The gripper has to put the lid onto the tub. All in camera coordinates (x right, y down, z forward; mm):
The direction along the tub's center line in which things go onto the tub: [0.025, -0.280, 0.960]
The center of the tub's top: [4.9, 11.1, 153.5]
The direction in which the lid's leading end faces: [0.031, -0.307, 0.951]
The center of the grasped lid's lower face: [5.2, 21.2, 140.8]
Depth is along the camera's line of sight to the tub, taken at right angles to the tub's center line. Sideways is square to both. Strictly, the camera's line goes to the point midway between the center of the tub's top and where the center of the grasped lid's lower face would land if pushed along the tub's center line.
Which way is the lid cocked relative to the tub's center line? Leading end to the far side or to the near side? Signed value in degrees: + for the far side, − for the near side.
-2
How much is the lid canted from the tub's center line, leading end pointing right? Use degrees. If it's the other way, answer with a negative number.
0
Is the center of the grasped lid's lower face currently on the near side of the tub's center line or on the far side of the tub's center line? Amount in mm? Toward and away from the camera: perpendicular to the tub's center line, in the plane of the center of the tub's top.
Far side, 6.2 mm
